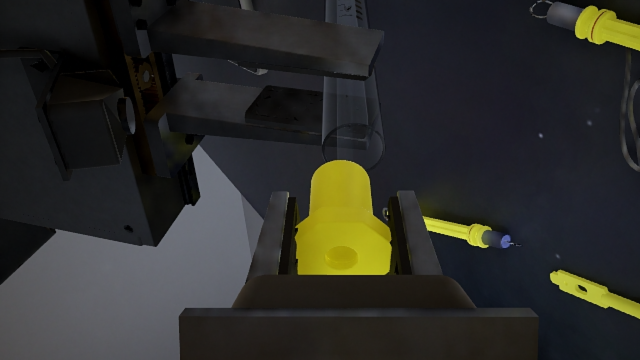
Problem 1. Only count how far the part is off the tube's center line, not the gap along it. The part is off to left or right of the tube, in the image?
Left
